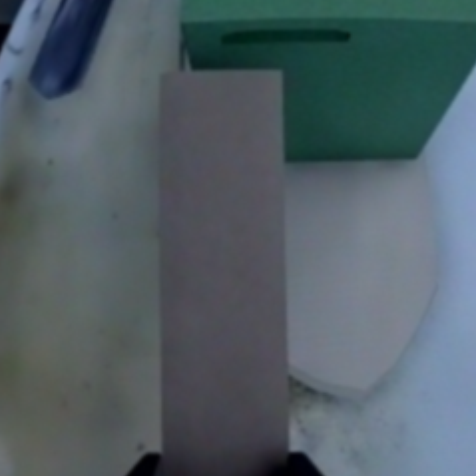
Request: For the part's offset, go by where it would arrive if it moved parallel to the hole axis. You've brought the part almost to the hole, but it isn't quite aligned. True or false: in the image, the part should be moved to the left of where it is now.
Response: False
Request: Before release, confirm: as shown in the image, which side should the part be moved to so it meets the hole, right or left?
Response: Right
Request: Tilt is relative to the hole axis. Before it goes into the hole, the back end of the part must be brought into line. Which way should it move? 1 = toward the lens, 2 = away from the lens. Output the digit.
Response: 1
